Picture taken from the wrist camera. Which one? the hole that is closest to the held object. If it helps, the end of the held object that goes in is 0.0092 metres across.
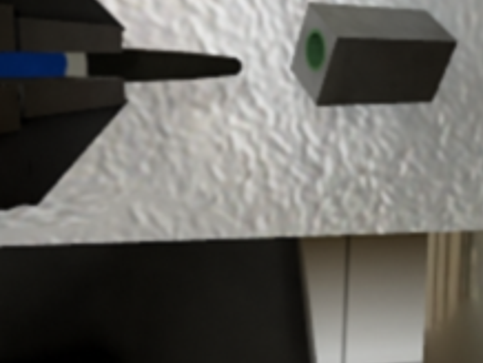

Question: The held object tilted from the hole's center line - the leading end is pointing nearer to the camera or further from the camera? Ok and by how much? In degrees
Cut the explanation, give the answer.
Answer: further, 4 degrees
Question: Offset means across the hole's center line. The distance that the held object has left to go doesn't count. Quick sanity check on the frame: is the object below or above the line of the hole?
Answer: Below
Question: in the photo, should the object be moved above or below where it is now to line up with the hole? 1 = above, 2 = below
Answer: 1
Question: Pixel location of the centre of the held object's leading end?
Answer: (239, 66)
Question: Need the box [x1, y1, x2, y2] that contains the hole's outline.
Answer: [306, 32, 323, 67]
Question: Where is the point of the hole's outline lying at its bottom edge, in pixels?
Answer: (315, 68)
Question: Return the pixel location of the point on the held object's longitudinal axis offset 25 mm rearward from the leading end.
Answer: (151, 65)
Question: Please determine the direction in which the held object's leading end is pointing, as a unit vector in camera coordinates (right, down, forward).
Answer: [0.76, -0.06, 0.64]
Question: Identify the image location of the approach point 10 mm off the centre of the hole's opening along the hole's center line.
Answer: (285, 49)
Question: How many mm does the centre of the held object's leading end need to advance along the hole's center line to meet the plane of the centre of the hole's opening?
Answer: 24.3 mm
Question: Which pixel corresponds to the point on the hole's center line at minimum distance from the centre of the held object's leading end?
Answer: (239, 48)
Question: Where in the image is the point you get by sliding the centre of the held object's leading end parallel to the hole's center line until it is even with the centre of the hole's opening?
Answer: (315, 66)
